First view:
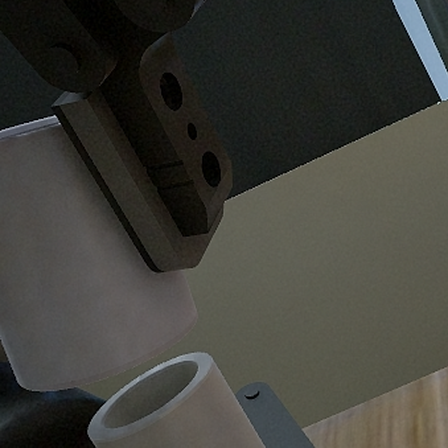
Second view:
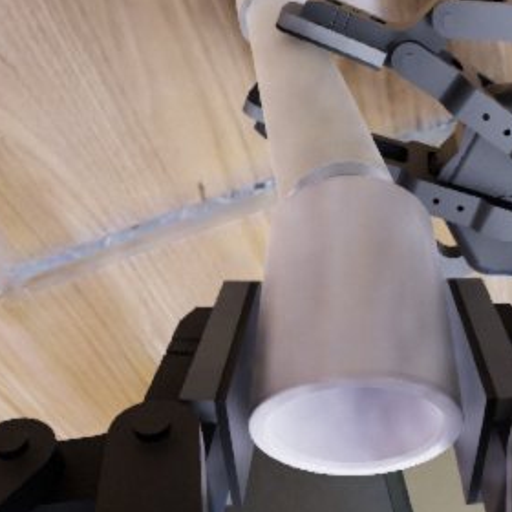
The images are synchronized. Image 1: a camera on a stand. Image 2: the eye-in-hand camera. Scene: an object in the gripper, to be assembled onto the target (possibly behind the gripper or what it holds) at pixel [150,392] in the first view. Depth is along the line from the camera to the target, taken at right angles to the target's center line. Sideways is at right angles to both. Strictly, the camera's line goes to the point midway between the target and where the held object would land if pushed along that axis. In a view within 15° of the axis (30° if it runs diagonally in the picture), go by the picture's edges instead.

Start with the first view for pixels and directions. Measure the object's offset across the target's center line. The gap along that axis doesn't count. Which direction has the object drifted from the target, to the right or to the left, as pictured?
It has drifted to the left.
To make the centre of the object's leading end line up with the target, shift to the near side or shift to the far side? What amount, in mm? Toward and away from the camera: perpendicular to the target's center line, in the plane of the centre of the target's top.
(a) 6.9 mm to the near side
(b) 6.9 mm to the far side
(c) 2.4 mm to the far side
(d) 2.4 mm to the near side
c
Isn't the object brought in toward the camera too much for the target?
Yes
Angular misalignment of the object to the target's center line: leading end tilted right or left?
Left
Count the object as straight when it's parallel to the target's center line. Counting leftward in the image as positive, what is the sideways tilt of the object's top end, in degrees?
-10°
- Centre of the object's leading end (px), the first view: (111, 345)
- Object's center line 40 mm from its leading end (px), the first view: (38, 146)
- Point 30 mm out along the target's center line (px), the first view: (71, 264)
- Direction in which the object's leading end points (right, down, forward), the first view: [0.24, 0.94, 0.24]
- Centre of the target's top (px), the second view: (341, 213)
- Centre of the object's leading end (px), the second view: (351, 239)
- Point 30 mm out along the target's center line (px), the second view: (371, 308)
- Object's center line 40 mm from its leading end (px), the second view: (355, 413)
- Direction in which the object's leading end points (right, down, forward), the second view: [0.04, -0.68, 0.73]
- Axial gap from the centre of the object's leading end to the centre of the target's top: 12.9 mm
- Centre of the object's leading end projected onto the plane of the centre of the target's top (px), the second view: (339, 203)
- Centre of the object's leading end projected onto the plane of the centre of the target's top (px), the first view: (145, 400)
